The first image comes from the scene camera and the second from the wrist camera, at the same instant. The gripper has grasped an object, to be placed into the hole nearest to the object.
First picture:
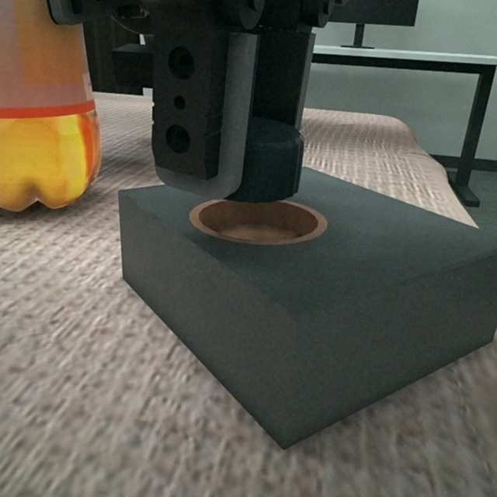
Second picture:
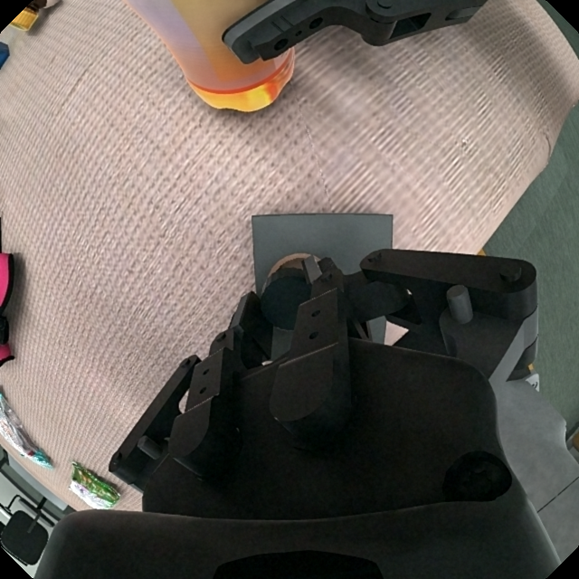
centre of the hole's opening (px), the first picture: (258, 217)
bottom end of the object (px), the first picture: (243, 181)
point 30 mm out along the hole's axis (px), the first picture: (265, 115)
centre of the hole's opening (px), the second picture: (300, 287)
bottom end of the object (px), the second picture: (290, 294)
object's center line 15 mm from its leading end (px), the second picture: (290, 305)
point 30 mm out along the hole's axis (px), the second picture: (303, 305)
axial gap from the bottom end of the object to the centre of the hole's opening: 12.0 mm
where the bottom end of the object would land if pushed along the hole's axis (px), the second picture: (290, 288)
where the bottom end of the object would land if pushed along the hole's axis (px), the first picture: (241, 220)
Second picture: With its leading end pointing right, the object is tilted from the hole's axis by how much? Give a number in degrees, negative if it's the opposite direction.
0.8
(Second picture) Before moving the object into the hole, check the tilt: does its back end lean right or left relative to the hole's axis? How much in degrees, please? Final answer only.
left, 0.8°
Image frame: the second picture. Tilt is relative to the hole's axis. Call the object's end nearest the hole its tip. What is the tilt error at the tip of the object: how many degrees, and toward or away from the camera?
4.5° toward the camera
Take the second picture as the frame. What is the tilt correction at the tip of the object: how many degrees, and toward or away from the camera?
4.5° away from the camera
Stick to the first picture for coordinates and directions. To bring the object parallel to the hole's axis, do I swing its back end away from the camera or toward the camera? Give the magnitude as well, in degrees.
away, 4.0°
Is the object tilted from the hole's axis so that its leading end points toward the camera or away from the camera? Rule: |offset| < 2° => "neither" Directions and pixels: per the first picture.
away
